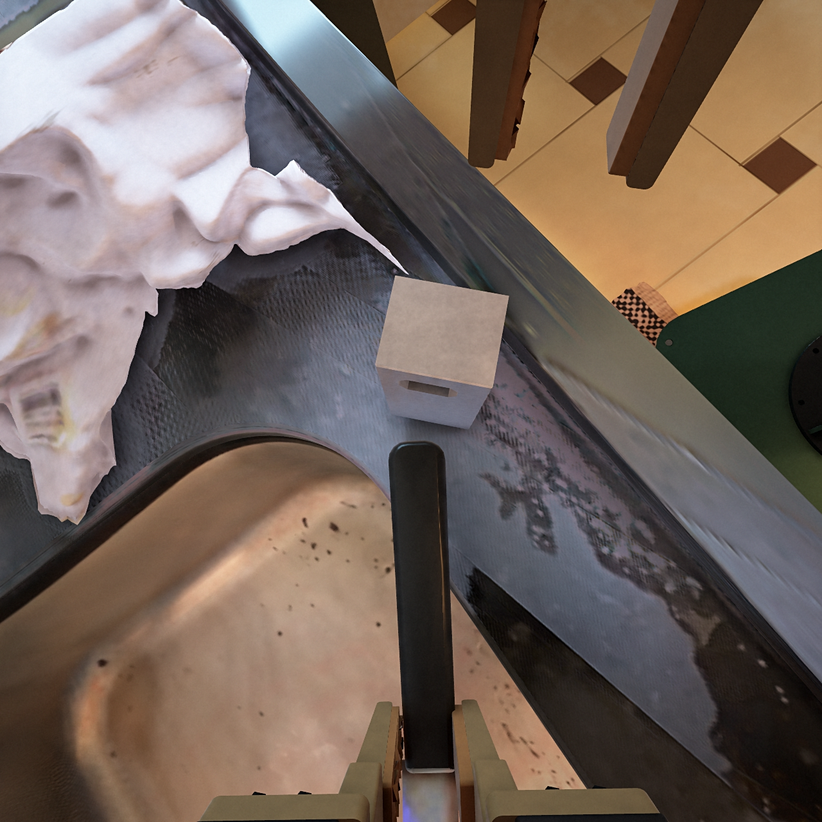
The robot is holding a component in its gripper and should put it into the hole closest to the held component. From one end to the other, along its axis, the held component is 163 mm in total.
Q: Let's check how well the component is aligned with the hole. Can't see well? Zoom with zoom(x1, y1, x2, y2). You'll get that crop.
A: zoom(240, 310, 580, 650)
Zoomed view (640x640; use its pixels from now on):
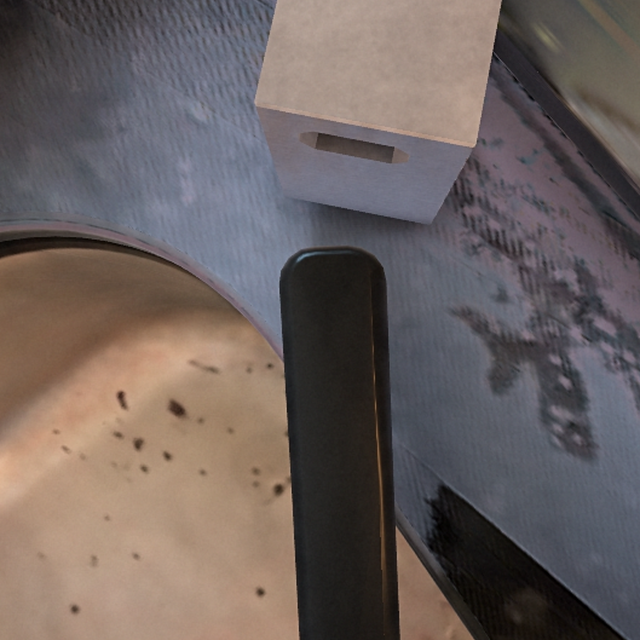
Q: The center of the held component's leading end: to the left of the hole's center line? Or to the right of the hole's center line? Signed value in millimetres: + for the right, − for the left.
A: -0.5
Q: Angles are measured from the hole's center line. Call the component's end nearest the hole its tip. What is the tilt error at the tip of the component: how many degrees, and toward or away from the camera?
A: 4° away from the camera
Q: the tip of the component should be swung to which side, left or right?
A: right
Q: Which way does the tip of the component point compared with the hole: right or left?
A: Left
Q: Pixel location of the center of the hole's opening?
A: (353, 148)
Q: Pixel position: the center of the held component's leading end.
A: (330, 248)
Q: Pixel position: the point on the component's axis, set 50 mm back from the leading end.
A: (344, 565)
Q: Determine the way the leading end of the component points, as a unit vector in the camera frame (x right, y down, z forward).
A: [-0.04, -0.97, 0.26]
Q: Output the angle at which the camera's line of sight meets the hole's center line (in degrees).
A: 76 degrees
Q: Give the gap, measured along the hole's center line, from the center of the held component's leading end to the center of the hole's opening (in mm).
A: 17.7 mm
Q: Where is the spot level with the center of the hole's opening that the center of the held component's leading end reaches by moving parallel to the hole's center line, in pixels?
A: (350, 148)
